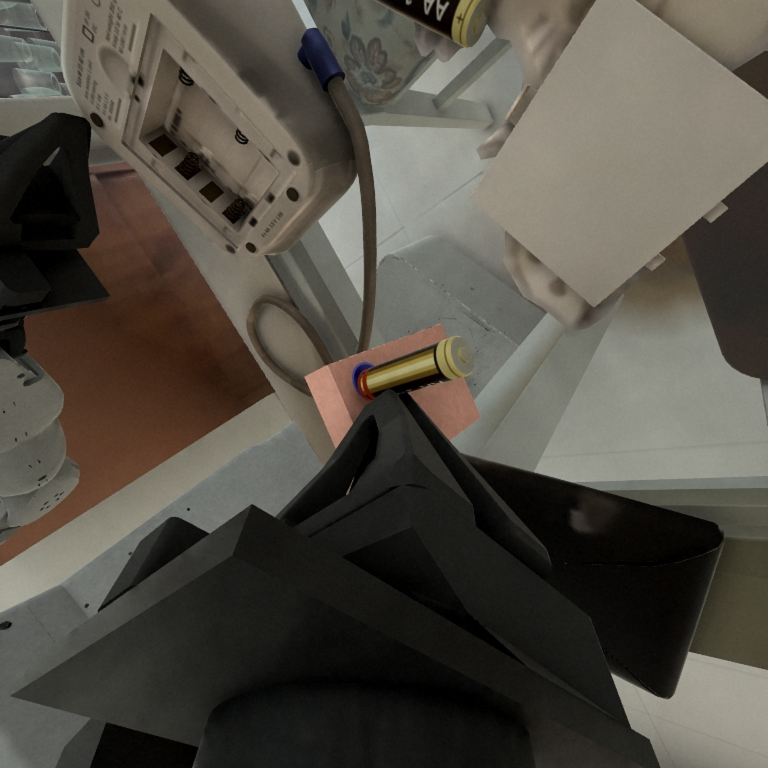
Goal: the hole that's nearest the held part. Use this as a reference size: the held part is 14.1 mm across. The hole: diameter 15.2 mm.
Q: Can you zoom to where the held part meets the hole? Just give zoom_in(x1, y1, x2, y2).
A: zoom_in(320, 330, 480, 490)
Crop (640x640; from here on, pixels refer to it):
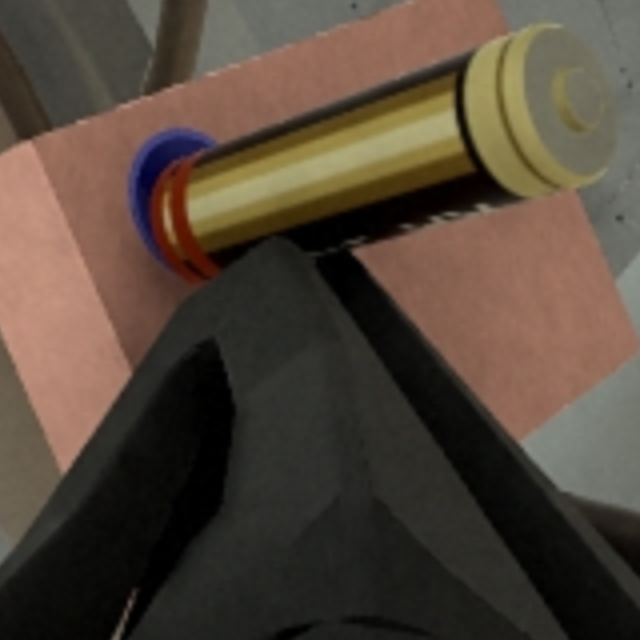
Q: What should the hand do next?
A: Tilt the held part's back end 2 degrees toward the top of the picture, pivoting on its leading end. Shift the held part 2.2 mm toward the top of the picture and 3.2 mm away from the viewer. Then slide it straight in.
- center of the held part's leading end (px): [197, 224]
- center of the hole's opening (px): [193, 203]
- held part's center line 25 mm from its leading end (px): [367, 168]
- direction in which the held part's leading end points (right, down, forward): [-0.67, 0.22, 0.71]
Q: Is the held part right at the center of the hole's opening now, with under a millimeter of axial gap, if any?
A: no
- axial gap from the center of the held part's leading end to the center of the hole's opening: 3.2 mm
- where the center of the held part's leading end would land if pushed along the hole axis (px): [179, 230]
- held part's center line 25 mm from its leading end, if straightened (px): [358, 160]
